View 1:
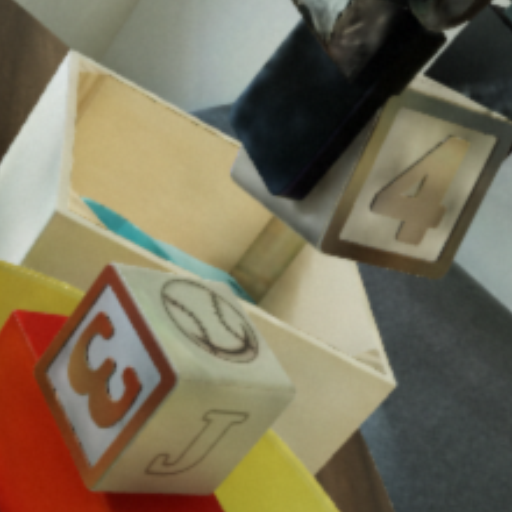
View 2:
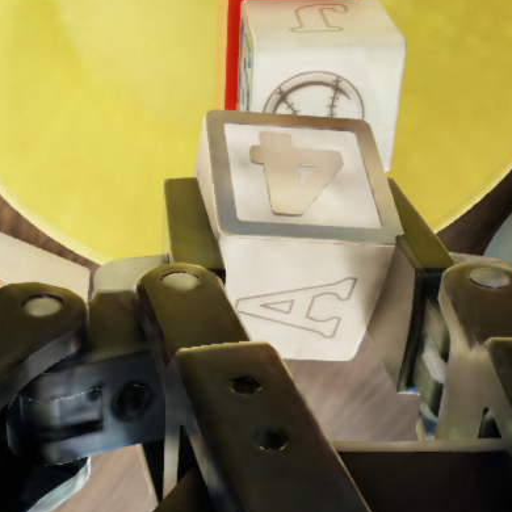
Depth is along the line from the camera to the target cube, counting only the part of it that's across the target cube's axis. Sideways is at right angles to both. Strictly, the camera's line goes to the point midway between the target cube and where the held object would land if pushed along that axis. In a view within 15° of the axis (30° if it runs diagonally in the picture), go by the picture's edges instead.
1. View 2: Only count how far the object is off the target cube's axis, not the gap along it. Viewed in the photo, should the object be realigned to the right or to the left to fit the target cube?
Right
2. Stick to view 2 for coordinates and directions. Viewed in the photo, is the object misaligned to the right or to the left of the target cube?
Left
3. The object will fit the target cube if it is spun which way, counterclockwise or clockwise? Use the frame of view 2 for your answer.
counterclockwise
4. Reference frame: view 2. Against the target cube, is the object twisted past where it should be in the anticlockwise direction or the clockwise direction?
clockwise
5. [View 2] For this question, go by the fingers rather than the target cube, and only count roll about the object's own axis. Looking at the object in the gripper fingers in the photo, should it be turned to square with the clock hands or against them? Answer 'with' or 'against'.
against
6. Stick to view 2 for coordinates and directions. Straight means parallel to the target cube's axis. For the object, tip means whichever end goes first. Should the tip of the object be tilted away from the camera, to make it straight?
Yes
